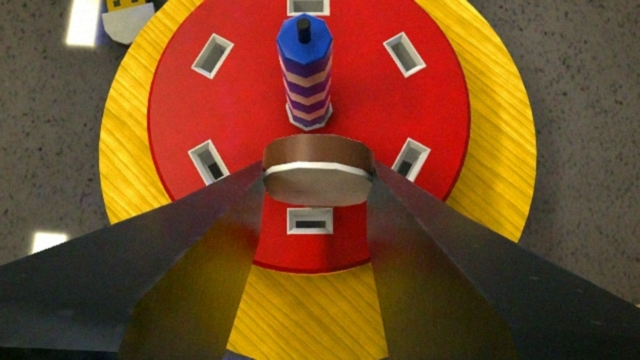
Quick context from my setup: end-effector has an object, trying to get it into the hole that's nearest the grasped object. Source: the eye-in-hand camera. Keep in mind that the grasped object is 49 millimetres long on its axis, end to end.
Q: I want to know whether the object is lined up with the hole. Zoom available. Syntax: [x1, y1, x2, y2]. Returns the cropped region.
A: [270, 160, 370, 260]
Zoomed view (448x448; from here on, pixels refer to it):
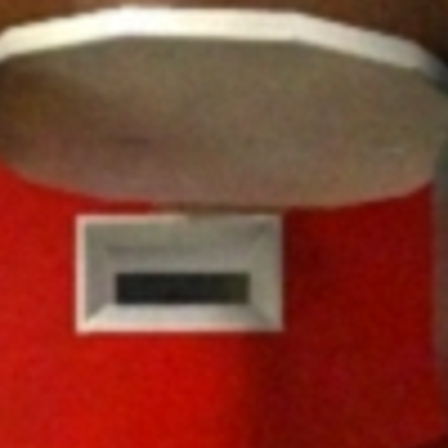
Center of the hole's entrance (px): x=179, y=272
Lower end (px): x=223, y=204
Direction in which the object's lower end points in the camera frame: [0.01, 0.29, 0.96]

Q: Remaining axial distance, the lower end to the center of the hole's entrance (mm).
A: Can't tell exactly when looking along the axis: about 0 to 10 mm. A side view would settle it.
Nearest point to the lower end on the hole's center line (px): x=178, y=269
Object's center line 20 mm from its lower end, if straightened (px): x=225, y=155
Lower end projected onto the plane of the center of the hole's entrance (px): x=223, y=207

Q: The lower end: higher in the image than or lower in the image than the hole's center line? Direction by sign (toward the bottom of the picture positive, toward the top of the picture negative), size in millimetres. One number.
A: -4.5

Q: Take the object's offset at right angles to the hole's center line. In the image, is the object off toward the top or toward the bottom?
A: Top

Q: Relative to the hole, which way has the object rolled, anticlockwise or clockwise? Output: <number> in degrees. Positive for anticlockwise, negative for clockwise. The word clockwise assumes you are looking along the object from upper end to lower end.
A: -3

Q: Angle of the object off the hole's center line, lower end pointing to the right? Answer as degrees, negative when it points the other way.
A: +1

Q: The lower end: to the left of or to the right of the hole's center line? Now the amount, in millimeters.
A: 3.0 mm right

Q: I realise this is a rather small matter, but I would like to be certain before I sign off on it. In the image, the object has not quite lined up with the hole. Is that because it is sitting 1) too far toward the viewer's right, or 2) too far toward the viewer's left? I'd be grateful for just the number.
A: 1

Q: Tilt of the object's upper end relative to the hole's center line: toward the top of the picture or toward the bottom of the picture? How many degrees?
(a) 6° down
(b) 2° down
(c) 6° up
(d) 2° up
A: c
